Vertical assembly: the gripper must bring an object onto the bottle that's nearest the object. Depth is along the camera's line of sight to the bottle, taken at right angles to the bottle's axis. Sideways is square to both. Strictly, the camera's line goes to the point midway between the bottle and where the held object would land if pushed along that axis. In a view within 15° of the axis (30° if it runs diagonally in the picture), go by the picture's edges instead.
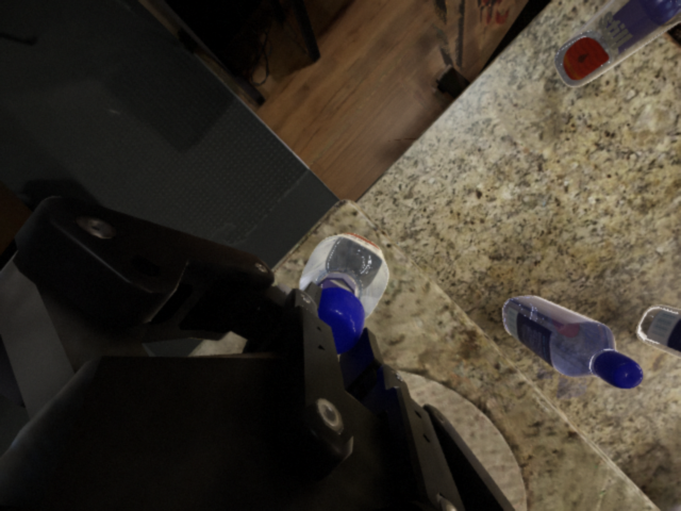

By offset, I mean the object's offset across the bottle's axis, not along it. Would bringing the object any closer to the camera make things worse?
No

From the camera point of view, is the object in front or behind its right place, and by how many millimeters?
Behind, 1.8 mm

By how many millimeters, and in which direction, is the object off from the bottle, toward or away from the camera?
1.8 mm away from the camera

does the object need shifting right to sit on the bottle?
no

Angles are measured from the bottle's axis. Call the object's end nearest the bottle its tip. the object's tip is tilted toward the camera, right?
yes

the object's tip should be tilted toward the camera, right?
no

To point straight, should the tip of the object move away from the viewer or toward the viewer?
away
